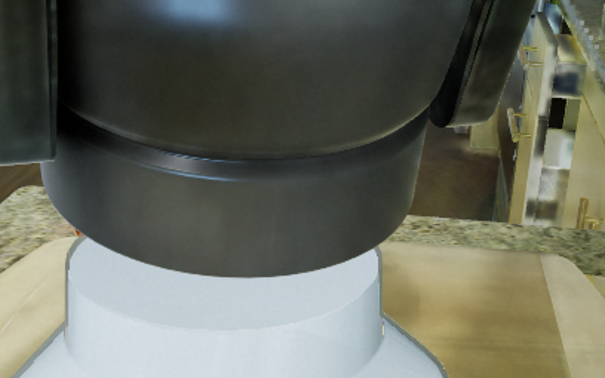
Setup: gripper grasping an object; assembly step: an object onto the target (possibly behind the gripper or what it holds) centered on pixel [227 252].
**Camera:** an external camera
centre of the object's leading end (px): (232, 173)
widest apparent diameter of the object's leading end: 370 px
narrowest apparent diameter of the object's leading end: 188 px
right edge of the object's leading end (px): (411, 180)
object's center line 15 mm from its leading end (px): (236, 65)
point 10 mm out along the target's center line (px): (226, 182)
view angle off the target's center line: 65 deg
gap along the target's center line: 11.1 mm
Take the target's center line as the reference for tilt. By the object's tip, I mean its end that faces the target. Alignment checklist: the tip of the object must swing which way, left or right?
right
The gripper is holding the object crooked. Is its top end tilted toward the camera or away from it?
toward
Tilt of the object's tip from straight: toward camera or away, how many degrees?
Away, 9°
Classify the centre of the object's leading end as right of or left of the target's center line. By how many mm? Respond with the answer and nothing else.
0.8 mm right
